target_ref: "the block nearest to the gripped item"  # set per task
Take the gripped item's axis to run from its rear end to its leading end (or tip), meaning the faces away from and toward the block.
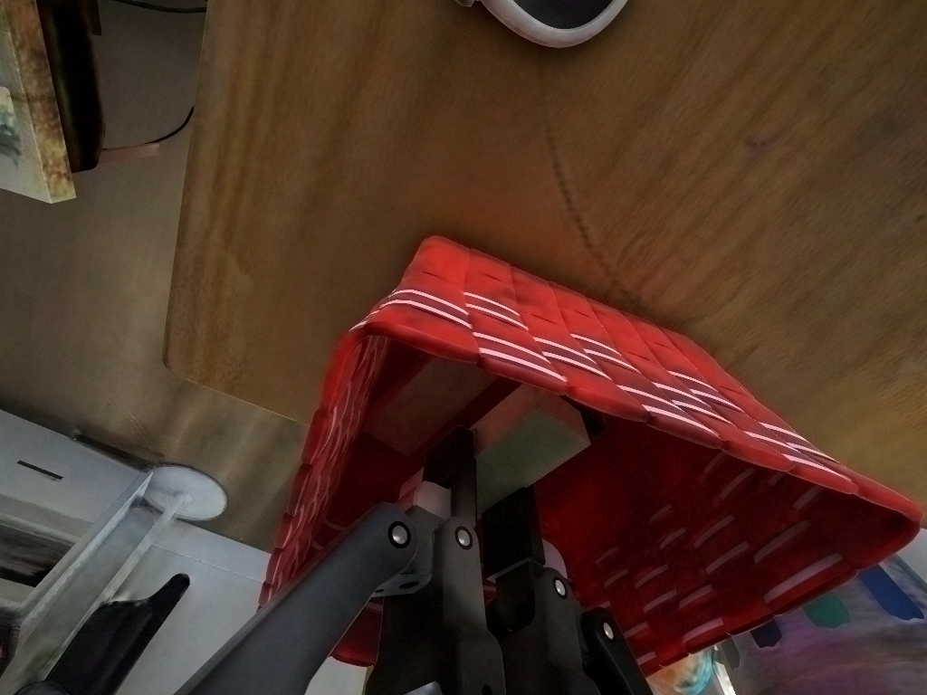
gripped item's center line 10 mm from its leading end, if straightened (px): (483, 472)

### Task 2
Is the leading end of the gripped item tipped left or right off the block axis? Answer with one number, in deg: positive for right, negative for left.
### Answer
0
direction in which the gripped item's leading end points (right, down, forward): [0.03, -0.55, 0.84]
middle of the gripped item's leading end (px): (482, 451)
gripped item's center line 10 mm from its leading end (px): (483, 473)

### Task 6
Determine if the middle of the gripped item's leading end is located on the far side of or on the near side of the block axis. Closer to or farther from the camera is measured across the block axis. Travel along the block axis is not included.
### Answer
far side

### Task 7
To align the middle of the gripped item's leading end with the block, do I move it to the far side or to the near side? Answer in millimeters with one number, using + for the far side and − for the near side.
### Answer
-10.6
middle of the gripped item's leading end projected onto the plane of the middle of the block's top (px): (482, 418)

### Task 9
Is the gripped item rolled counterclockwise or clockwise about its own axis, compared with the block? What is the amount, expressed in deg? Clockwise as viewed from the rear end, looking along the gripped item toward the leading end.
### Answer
1 deg counterclockwise
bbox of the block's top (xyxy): [360, 316, 525, 457]
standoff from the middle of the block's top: 18.2 mm
